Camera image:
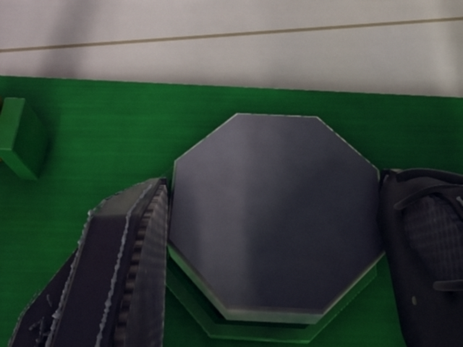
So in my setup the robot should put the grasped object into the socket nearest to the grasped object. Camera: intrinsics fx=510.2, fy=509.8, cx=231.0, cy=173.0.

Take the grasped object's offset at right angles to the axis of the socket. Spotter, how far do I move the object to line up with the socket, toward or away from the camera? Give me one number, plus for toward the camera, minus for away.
-2 mm
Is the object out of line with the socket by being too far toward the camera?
Yes
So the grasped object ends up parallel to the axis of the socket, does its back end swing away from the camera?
no
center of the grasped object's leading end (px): (271, 223)
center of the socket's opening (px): (262, 224)
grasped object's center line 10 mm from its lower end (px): (275, 206)
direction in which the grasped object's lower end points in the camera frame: [0.00, 0.44, 0.90]
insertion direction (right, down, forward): [0.00, 0.40, 0.92]
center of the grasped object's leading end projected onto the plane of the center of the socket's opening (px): (269, 234)
